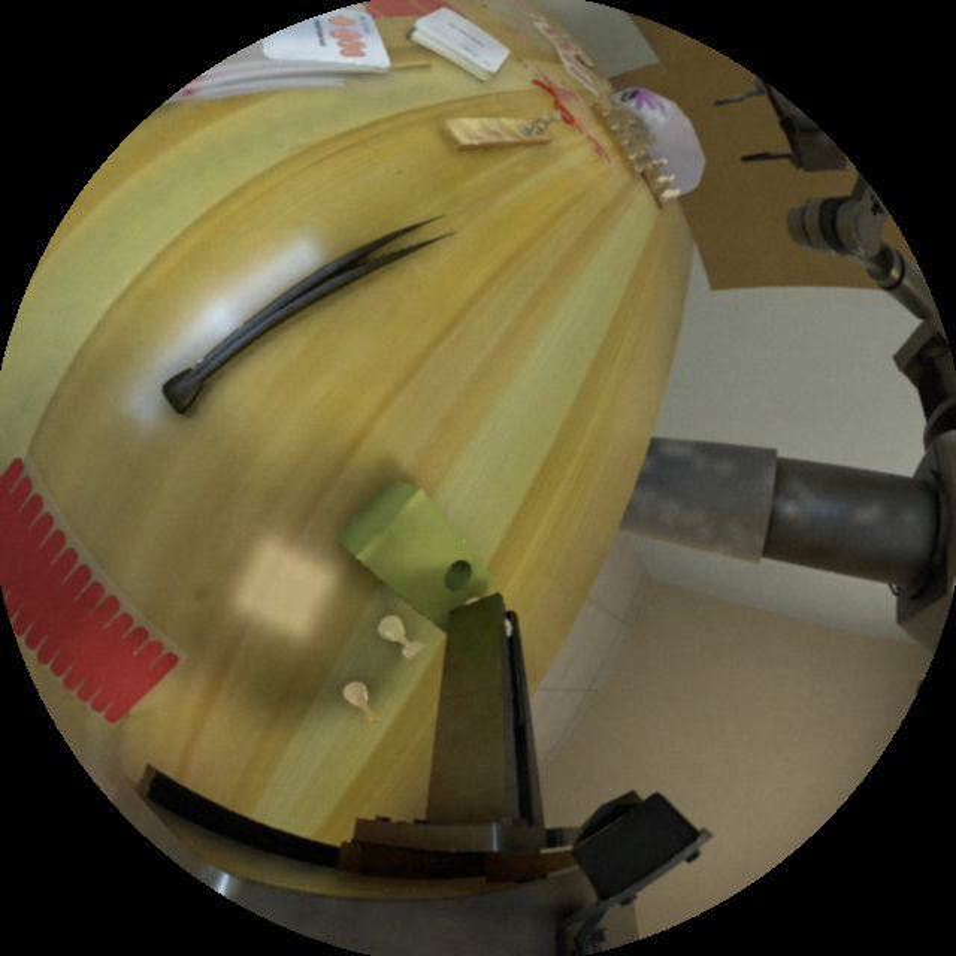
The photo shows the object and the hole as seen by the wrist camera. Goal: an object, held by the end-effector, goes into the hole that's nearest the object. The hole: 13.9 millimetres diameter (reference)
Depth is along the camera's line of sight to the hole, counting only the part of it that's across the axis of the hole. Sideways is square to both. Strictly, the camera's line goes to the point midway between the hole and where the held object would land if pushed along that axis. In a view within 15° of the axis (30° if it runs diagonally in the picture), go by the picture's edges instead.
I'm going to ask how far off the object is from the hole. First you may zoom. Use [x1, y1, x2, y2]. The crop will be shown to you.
[380, 520, 530, 670]
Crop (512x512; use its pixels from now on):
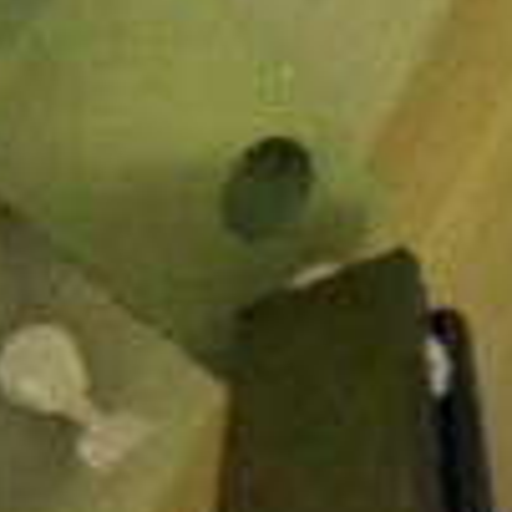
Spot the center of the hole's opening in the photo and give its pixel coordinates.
[268, 189]
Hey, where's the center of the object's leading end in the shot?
[319, 307]
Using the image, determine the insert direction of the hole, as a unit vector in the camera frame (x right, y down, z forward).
[-0.64, -0.13, 0.76]
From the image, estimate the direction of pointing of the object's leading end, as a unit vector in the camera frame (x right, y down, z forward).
[-0.56, -0.04, 0.83]
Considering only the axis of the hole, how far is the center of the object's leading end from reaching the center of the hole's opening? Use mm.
3 mm
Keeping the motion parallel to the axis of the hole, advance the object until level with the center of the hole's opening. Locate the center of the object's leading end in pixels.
[303, 297]
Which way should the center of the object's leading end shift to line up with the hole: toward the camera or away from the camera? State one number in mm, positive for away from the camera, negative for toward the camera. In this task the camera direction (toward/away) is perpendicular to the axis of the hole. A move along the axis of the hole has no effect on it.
-16
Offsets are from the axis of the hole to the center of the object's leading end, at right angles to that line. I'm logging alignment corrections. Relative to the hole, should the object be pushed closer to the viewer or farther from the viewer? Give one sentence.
It should be pushed closer to the viewer.
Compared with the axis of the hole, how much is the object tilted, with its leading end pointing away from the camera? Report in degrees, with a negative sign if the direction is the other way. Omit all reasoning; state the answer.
+8
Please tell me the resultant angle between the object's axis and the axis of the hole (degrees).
8
